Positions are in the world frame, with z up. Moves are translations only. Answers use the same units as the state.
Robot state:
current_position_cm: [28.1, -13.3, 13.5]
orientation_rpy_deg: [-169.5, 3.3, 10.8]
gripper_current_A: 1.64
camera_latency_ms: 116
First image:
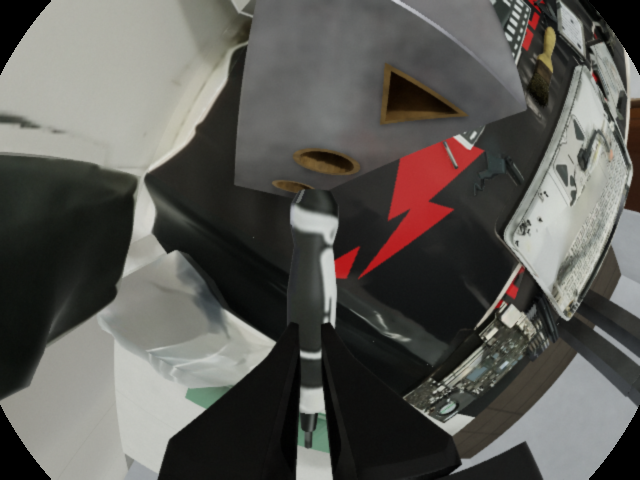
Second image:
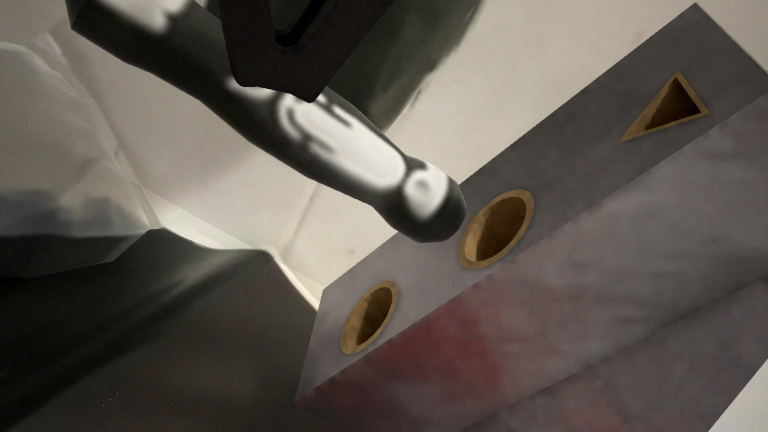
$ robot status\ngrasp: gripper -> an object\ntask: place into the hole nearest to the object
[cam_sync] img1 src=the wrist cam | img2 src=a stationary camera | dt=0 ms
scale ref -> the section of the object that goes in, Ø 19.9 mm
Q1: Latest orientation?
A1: [-169.5, 3.3, 10.8]
